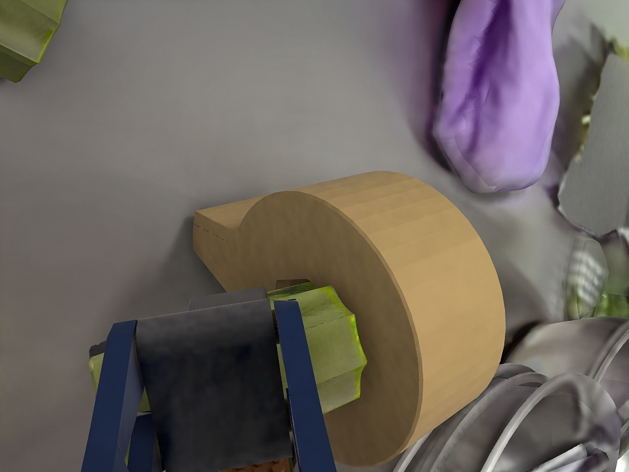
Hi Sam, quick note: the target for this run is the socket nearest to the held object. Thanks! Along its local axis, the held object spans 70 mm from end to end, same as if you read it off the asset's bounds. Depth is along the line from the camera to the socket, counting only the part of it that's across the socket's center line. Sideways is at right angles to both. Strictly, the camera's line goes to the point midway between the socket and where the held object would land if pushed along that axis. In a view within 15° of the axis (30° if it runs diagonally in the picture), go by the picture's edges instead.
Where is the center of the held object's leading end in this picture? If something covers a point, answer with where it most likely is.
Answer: (337, 336)
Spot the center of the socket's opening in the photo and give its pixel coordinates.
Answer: (307, 331)
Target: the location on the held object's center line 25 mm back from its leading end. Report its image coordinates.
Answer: (262, 361)
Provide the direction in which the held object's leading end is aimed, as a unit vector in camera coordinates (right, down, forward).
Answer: [0.90, -0.23, 0.37]
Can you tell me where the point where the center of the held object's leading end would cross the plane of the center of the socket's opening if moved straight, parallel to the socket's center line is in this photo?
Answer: (350, 330)
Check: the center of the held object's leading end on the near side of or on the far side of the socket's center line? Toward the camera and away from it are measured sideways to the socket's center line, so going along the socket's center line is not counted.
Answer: Near side
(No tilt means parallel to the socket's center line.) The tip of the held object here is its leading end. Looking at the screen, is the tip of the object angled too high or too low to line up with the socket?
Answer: Too low
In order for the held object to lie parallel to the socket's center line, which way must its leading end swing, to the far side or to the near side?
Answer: Far side
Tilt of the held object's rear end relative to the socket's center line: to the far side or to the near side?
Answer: Far side
